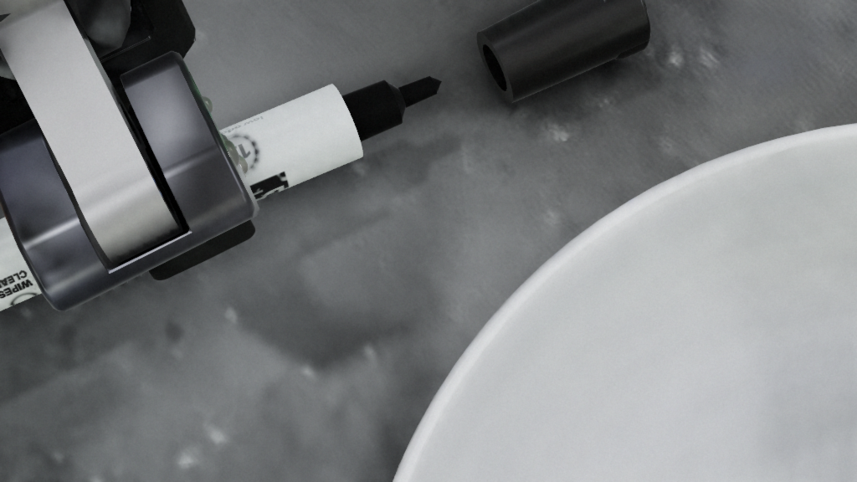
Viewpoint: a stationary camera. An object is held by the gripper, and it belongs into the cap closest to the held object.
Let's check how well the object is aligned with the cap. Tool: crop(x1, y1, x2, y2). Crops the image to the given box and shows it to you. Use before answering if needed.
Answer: crop(290, 0, 600, 310)
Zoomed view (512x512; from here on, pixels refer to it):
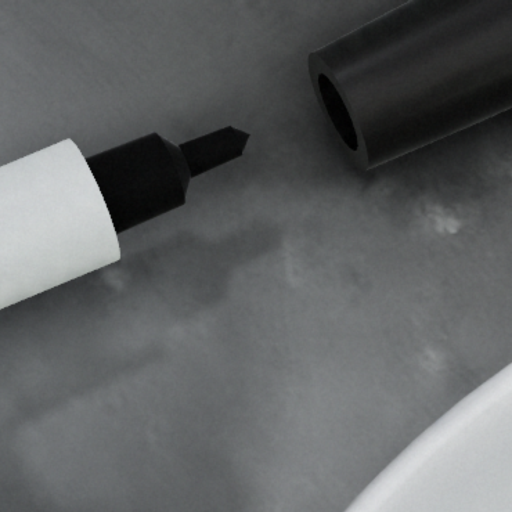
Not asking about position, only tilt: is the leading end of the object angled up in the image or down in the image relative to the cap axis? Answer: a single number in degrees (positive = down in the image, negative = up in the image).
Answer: 3
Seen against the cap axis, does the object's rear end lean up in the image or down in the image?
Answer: Up
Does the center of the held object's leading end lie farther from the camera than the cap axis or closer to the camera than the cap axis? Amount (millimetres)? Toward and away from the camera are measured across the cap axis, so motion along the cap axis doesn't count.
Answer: Closer, 3.3 mm
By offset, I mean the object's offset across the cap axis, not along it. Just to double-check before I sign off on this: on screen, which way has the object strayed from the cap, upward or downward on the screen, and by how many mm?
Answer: Upward, 2.2 mm
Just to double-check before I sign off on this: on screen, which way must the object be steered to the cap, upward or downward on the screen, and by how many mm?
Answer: Downward, 2.2 mm
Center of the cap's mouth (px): (337, 112)
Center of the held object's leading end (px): (250, 134)
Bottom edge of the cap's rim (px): (356, 151)
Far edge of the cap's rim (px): (329, 116)
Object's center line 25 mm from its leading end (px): (62, 212)
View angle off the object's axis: 77 degrees
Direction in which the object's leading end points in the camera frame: [0.90, -0.39, 0.17]
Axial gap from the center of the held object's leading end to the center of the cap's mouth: 11.8 mm
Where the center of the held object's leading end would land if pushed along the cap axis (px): (335, 93)
